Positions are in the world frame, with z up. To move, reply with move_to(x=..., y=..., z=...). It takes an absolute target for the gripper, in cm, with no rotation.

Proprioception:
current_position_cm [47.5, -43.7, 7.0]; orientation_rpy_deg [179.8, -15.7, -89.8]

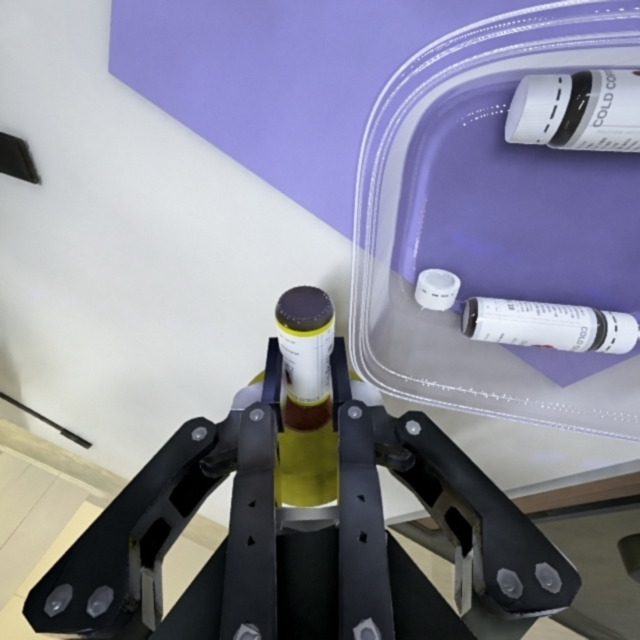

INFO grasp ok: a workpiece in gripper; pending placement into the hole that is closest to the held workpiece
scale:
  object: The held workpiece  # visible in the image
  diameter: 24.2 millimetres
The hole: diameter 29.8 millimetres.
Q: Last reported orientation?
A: [179.8, -15.7, -89.8]
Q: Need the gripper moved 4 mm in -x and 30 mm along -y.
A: move_to(x=47.1, y=-46.7, z=7.0)
